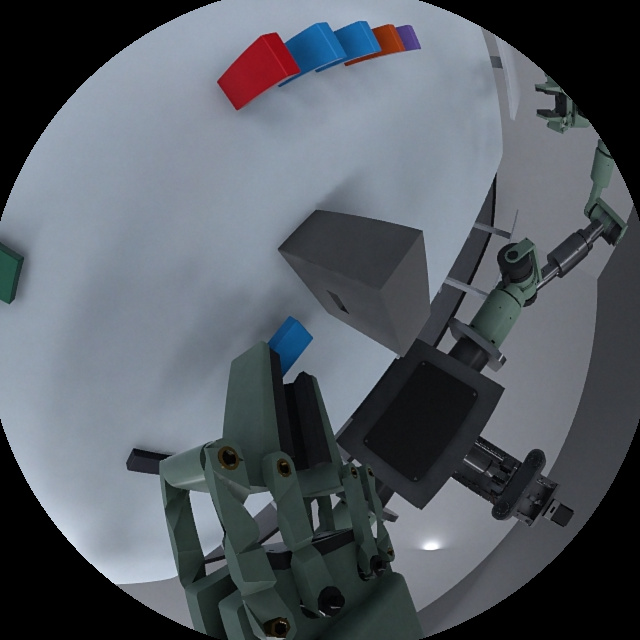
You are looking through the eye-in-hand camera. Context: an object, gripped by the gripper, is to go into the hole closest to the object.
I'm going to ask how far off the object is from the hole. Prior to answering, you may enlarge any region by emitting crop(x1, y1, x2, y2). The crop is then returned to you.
crop(220, 210, 380, 370)
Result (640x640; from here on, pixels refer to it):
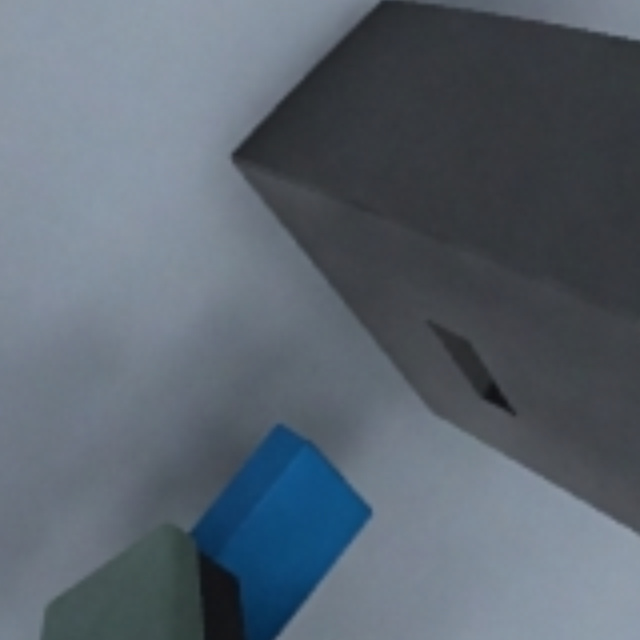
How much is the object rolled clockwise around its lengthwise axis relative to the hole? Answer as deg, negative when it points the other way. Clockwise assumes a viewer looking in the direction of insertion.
1
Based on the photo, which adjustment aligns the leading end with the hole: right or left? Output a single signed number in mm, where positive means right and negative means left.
7
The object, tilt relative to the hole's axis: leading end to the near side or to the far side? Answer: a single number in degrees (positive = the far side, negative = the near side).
4
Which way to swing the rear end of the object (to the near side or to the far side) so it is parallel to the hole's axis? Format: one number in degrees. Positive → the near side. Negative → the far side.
-4
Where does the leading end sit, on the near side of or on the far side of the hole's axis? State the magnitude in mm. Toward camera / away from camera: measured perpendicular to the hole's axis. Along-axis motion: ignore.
Can't tell exactly from this view: probably between 11 mm to the near side and 1 mm to the near side. I'd look again from closer, or from another side.
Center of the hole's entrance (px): [473, 370]
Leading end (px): [329, 468]
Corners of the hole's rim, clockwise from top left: [424, 317], [467, 339], [518, 418], [478, 396]
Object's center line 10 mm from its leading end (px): [284, 525]
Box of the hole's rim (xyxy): [424, 317, 518, 418]
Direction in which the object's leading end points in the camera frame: [0.60, -0.77, 0.21]
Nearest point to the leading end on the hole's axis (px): [367, 503]
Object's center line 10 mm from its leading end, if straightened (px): [283, 525]
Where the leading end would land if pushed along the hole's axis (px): [441, 328]
